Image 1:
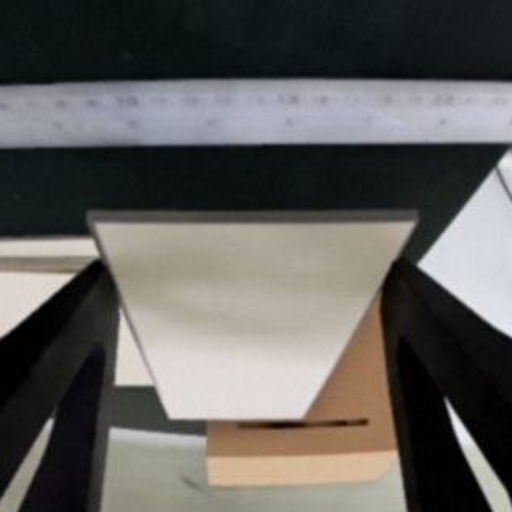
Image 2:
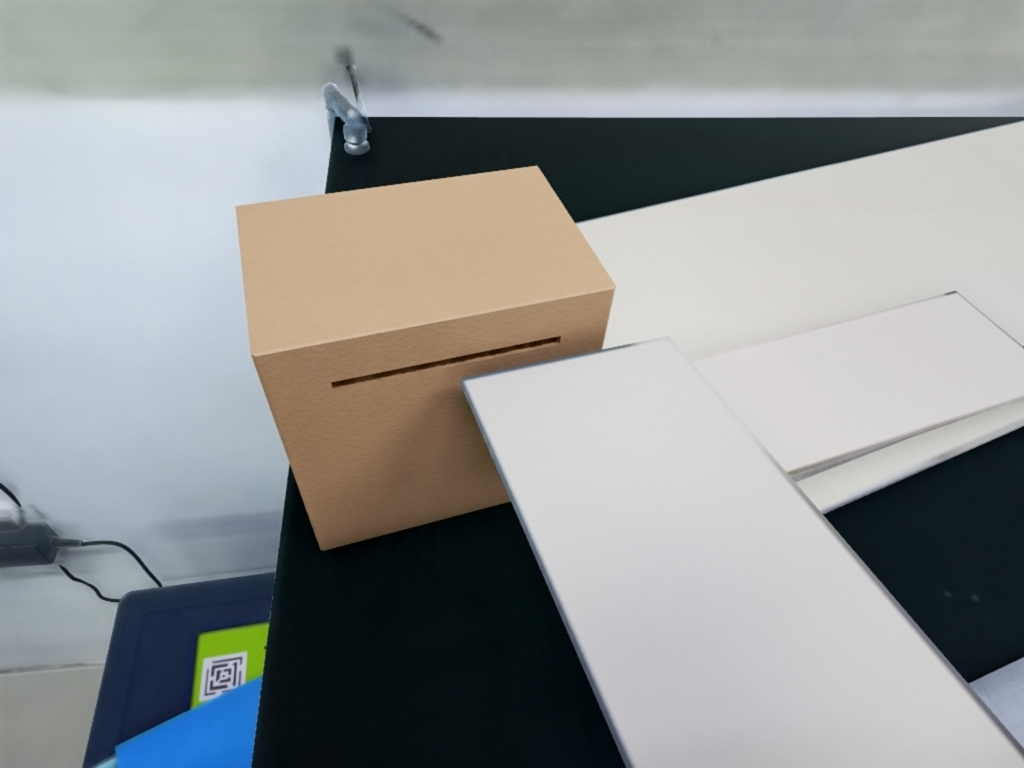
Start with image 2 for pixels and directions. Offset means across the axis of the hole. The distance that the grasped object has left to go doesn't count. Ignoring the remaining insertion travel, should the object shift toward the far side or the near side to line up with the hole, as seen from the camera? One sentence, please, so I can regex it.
It should shift toward the near side.

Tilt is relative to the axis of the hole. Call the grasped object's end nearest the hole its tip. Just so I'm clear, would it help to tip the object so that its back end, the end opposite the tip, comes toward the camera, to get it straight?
No

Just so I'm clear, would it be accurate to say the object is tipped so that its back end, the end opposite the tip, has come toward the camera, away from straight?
Yes

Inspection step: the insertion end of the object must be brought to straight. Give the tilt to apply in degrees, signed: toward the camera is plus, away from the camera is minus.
7°

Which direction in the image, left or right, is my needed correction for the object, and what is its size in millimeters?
Left, 24.5 mm

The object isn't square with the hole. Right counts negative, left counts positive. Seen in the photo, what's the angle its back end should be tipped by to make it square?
3°
